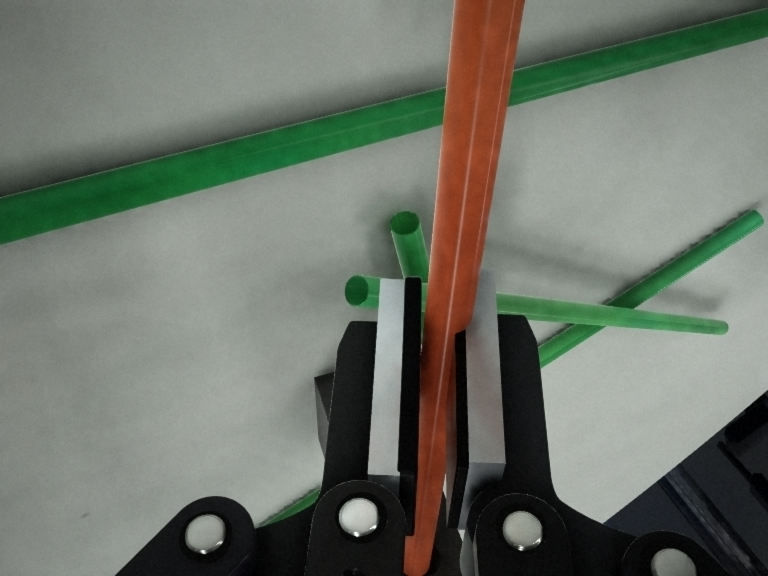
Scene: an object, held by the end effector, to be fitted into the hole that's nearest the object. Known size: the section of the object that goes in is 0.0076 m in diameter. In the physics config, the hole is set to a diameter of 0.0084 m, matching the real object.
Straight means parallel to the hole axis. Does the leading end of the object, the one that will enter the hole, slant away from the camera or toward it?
toward

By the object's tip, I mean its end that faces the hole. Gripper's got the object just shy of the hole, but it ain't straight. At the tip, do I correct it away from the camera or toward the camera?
Away

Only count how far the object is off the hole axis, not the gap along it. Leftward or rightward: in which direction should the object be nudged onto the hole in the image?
Rightward

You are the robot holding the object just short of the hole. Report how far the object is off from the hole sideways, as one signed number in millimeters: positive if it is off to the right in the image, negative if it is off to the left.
-2.1 mm

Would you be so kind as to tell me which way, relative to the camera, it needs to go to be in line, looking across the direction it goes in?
Away from the camera

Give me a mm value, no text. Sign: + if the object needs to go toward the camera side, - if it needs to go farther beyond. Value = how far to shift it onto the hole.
-1.7

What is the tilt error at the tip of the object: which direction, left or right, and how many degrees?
Right, 2°
